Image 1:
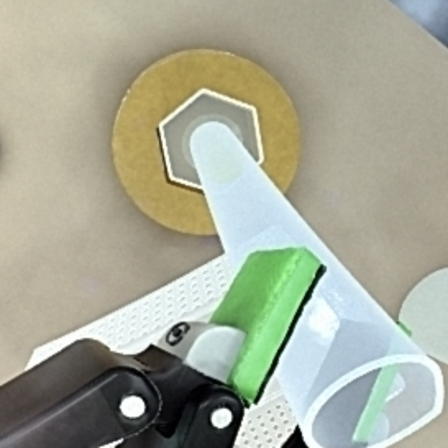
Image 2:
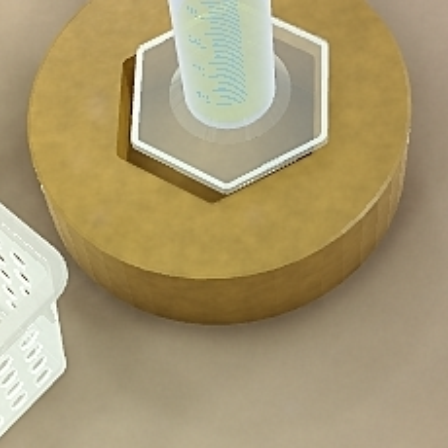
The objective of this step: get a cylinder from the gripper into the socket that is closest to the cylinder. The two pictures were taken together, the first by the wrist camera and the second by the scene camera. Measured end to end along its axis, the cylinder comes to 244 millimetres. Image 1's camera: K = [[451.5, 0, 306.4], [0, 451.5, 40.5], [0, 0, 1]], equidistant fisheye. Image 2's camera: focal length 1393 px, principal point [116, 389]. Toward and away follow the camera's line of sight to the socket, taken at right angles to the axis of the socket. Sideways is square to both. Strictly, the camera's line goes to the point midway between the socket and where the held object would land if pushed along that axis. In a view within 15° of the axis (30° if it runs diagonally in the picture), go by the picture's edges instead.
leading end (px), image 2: [230, 97]
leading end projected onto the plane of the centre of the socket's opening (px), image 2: [231, 104]
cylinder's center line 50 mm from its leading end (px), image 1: [222, 163]
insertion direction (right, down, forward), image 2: [0.13, 0.37, 0.92]
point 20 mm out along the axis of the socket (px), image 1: [212, 155]
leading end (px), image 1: [211, 142]
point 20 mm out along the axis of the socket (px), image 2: [212, 73]
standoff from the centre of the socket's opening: 4.7 mm
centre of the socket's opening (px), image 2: [215, 105]

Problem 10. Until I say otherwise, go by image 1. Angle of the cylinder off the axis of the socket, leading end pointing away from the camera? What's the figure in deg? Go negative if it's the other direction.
-1
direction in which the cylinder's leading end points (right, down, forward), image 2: [0.14, 0.36, 0.92]
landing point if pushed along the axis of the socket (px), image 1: [211, 140]

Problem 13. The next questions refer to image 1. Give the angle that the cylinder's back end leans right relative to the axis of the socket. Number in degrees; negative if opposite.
0
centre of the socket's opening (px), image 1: [208, 148]
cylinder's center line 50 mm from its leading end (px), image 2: [220, 9]

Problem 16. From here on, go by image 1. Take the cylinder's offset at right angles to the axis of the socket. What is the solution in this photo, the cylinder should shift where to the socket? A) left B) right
A

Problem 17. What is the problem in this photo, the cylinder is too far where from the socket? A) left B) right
B

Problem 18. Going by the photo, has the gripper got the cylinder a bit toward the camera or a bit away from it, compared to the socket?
A bit toward the camera, 4.0 mm.

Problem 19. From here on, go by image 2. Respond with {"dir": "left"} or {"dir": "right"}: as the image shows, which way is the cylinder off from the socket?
{"dir": "right"}
